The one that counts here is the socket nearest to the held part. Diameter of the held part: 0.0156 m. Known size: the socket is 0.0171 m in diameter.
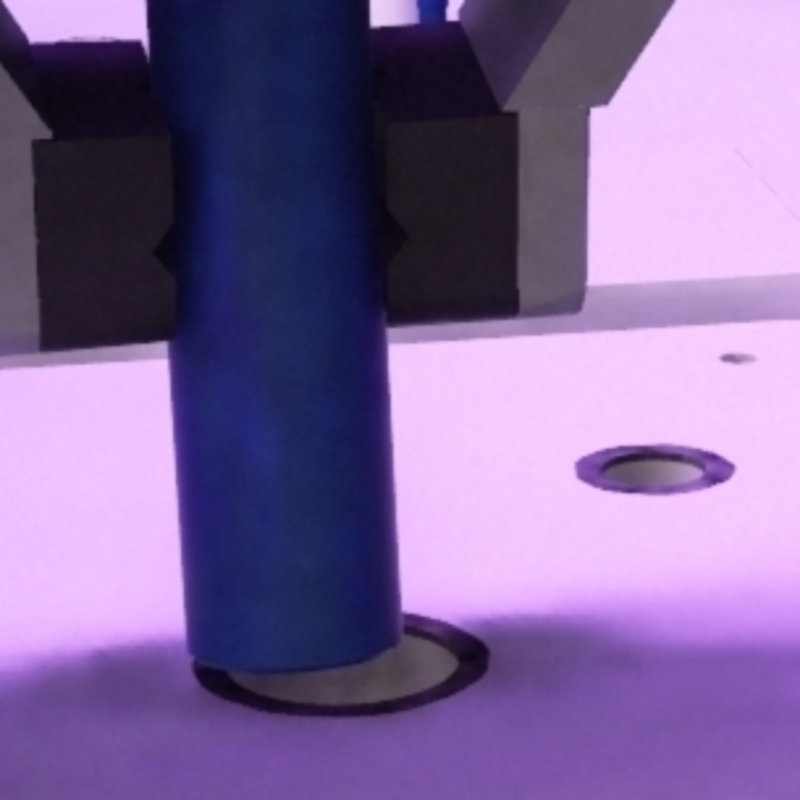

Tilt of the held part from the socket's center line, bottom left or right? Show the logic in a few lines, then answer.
Bottom at (295, 648)
30 mm back along its center line: (272, 240)
If it were straight, that would be at (283, 251)
The difference has a component of 11.6 px left
At about 14.26 px/mm, that's 11.6 / 14.26 = 0.8 mm
Its top leans asin(0.8 / 30) = 2° that way, so its bottom points right
Answer: Right
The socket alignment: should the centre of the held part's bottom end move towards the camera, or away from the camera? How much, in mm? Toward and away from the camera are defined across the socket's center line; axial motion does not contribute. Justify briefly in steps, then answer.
Bottom at (295, 648), socket at (342, 661)
Gap along the axis ≈ 3.1 mm
Pushed straight in, it lands at (296, 687)
Its miss has a component of 24.3 px towards the camera
Scale that way ≈ 4.98 px/mm
Offset = 24.3 / 4.98 = 4.9 mm
Answer: Away, 4.9 mm
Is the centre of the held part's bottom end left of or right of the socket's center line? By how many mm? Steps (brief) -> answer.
Bottom at (295, 648), socket at (342, 661)
Gap along the axis ≈ 3.1 mm
Pushed straight in, it lands at (296, 687)
Its miss has a component of 46.8 px left
Scale that way ≈ 13.75 px/mm
Offset = 46.8 / 13.75 = 3.4 mm
Answer: Left, 3.4 mm
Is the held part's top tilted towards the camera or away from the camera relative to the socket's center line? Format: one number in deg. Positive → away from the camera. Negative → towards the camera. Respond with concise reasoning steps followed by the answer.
If it were straight, the held part would be seen about 69° from end-on
It's seen about 76° from end-on
Its top leans 76 - 69 = 7° away from the camera, so its bottom points towards the camera
Answer: 7
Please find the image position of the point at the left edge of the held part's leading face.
(186, 654)
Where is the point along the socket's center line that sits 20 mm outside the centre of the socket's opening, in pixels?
(336, 405)
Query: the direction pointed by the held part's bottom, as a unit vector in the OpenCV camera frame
[0.02, 0.98, 0.21]
